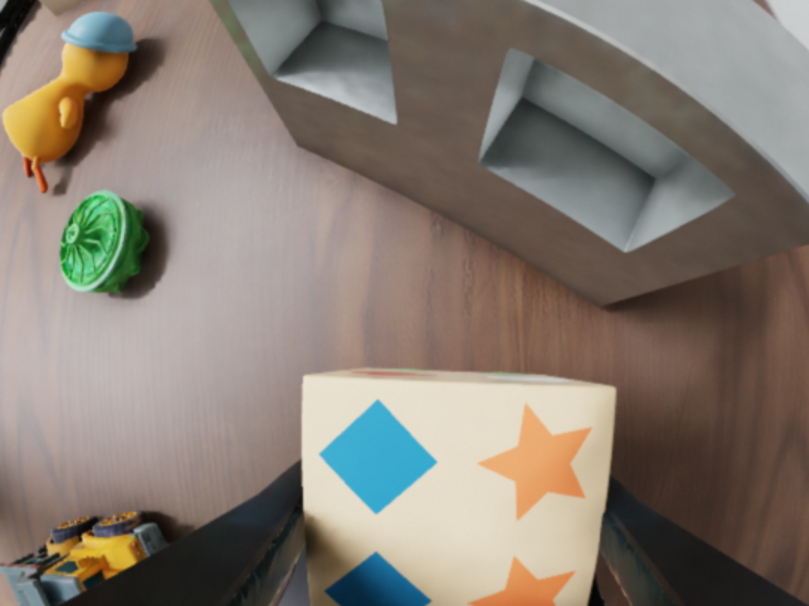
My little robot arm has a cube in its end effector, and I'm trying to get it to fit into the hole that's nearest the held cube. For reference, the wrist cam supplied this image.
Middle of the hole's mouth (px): (585, 170)
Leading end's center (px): (457, 373)
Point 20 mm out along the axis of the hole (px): (550, 238)
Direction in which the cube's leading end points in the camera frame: [0.04, -1.00, 0.02]
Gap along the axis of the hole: 54.8 mm
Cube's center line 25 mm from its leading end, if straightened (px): (399, 475)
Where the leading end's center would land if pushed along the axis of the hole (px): (570, 167)
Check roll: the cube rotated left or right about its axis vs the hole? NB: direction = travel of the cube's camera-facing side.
Left
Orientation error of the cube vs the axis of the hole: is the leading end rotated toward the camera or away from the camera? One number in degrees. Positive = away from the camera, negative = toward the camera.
-3
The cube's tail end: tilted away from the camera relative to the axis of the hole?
Yes
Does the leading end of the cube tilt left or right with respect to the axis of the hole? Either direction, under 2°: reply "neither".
Left
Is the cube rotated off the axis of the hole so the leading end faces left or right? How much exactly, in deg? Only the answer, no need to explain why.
27° left
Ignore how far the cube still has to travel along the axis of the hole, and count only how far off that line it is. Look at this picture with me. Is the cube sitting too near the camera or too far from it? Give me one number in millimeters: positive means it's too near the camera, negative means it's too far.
-2.1 mm
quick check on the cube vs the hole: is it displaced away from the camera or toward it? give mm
away from the camera, 2.1 mm
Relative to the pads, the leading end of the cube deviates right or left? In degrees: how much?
1° right
